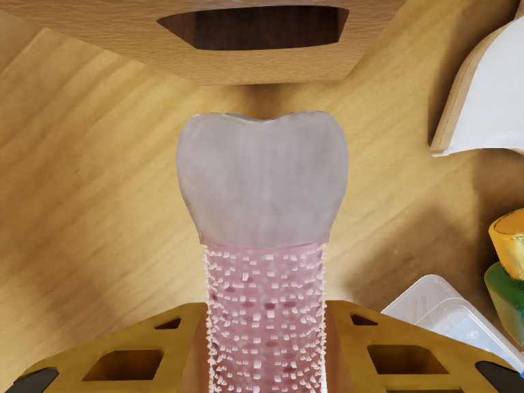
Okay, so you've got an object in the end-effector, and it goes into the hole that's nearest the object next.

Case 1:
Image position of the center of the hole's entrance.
(259, 33)
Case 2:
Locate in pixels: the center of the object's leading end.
(262, 111)
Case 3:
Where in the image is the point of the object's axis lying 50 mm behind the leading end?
(266, 351)
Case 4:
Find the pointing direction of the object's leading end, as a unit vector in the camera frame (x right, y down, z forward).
[-0.02, -0.98, -0.20]
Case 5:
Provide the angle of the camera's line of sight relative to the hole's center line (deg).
78°
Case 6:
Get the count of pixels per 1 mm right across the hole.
5.6
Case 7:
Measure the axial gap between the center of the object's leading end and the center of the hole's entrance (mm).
13.6 mm
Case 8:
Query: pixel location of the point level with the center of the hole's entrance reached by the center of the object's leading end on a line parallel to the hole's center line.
(260, 35)
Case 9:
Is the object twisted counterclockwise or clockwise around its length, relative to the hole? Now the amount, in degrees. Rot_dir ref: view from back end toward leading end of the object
clockwise, 5°
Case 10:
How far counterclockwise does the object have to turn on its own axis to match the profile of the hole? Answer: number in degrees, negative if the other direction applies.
5
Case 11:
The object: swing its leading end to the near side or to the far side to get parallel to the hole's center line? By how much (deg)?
far side, 1°
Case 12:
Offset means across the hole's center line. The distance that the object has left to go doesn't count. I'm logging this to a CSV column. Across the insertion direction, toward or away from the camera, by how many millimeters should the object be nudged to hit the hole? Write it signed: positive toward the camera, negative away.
1.8
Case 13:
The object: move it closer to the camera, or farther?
Closer
